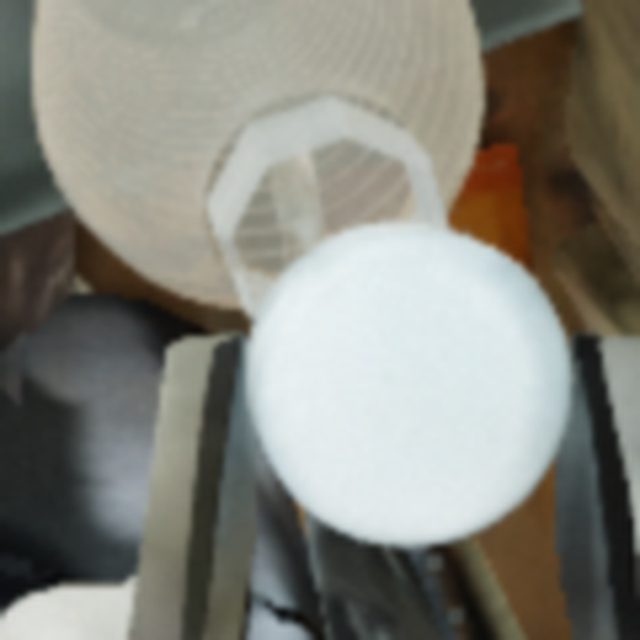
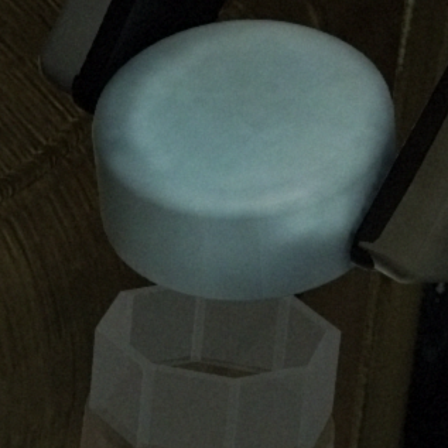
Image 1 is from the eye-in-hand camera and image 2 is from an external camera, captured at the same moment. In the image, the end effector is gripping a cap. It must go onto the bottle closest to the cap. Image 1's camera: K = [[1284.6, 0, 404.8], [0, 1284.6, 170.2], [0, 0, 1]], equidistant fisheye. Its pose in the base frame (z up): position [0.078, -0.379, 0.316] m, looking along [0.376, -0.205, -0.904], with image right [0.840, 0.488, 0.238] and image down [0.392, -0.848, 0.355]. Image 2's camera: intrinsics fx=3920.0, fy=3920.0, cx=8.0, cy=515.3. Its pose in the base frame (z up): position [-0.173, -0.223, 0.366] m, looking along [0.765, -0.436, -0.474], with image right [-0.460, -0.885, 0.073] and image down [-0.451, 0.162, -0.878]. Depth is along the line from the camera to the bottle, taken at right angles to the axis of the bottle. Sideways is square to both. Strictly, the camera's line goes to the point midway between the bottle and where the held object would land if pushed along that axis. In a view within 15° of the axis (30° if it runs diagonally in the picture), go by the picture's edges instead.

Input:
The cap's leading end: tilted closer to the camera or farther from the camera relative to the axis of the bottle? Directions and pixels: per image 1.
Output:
Farther

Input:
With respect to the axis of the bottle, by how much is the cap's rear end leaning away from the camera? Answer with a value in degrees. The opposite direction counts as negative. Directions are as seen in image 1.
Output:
-18.1

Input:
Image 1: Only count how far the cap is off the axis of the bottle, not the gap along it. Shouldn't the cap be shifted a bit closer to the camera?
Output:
Yes

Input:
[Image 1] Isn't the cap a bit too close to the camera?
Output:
No
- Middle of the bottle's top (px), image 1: (336, 238)
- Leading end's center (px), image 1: (393, 370)
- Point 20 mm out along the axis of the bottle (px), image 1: (380, 330)
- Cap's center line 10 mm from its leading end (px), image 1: (416, 389)
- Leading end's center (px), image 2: (249, 205)
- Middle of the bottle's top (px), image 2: (219, 328)
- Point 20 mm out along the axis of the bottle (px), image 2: (239, 143)
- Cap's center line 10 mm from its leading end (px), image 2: (242, 128)
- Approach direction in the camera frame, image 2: [-0.07, 0.88, 0.47]
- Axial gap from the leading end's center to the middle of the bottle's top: 9 mm
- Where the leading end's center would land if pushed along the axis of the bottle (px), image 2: (240, 281)
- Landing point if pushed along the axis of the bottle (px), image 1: (374, 330)
